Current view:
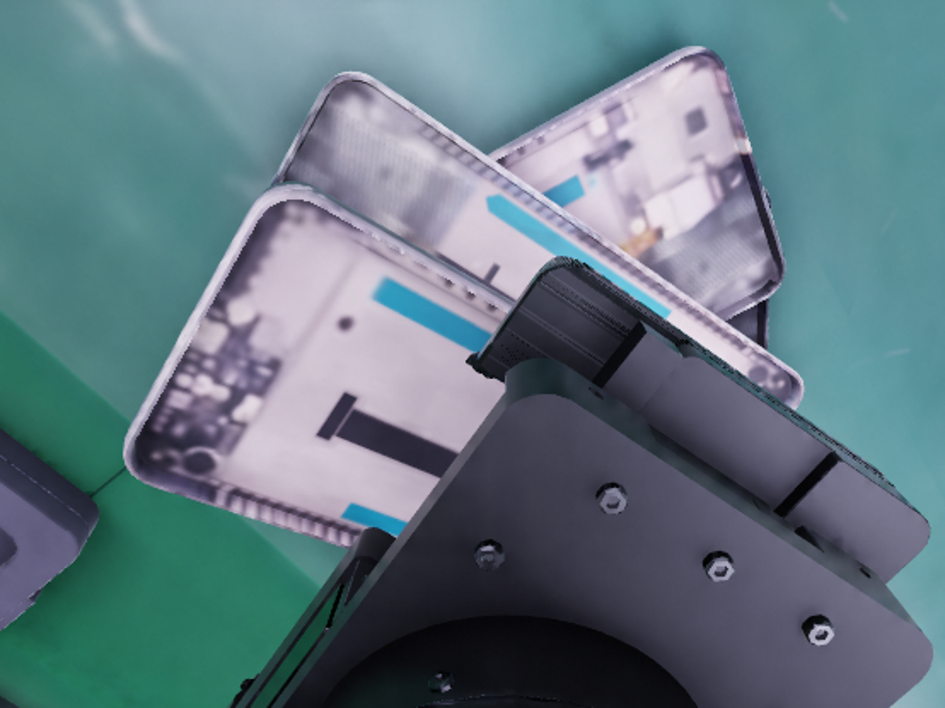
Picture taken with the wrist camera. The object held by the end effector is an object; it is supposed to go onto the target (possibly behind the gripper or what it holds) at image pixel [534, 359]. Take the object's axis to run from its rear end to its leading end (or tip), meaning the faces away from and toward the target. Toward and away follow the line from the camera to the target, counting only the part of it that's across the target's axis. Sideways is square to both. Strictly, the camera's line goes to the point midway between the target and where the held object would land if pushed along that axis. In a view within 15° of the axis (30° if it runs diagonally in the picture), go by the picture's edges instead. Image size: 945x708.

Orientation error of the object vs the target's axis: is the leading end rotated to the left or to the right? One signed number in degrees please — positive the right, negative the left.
-1

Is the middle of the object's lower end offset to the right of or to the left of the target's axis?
left

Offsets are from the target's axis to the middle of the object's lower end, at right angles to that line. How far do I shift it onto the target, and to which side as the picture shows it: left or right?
21.5 mm to the right

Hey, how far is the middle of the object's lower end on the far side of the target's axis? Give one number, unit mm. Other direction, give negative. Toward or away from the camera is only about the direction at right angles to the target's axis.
9.9

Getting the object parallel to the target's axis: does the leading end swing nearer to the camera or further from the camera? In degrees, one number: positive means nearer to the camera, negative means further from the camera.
-11

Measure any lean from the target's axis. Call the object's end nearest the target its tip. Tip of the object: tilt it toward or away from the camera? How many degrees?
Away, 11°

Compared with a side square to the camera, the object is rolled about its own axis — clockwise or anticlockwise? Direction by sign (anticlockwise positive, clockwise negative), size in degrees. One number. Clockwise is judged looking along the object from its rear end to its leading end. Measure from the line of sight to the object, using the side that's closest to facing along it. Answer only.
34

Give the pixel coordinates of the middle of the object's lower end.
[496, 455]

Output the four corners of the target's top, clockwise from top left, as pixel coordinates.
[340, 53], [818, 385], [668, 569], [192, 326]

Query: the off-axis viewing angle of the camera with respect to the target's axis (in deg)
24

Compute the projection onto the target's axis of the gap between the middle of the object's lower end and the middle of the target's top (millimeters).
21.7

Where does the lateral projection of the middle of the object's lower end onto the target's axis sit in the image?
[554, 387]

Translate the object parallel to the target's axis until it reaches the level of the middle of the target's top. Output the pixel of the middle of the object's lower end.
[483, 421]
